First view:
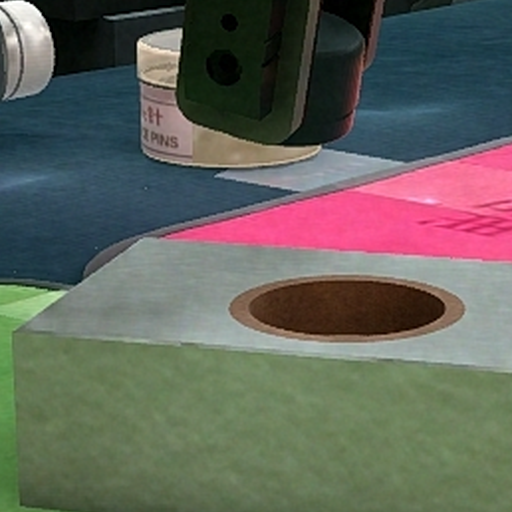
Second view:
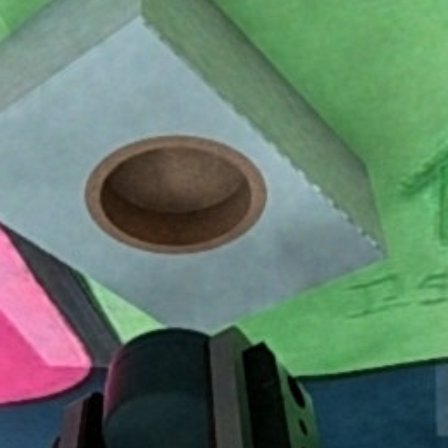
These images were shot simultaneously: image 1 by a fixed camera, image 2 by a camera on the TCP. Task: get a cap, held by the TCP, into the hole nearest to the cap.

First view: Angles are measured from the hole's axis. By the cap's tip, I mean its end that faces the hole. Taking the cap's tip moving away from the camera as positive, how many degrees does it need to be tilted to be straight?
-11°
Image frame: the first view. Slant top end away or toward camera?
away
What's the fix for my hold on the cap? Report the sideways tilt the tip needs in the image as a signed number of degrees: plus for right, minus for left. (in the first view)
8°
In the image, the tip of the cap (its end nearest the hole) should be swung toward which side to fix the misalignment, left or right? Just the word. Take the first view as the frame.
right
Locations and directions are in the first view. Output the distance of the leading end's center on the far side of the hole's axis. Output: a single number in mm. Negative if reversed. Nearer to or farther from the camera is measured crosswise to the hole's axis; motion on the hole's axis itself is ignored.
19
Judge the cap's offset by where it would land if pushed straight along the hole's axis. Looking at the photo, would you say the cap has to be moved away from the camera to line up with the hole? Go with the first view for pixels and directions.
No
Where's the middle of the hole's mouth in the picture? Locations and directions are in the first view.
(347, 307)
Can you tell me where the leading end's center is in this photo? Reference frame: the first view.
(272, 117)
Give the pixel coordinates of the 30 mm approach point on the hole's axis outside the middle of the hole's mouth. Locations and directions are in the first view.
(347, 140)
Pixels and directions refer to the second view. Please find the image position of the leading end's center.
(174, 372)
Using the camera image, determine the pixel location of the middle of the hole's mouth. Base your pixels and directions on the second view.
(175, 200)
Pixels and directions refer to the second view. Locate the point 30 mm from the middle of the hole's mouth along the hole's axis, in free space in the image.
(176, 314)
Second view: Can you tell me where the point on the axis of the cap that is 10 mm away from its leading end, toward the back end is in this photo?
(173, 409)
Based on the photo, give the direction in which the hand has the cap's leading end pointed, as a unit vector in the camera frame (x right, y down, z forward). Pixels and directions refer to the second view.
[0.01, -0.51, 0.86]
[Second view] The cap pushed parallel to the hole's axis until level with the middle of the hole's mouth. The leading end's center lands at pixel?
(174, 260)
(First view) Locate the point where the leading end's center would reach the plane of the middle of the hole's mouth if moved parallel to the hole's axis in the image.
(273, 277)
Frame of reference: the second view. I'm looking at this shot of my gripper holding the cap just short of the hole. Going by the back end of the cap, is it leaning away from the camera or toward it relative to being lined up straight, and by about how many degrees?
Toward the camera, 14°
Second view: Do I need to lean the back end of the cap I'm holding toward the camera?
No.
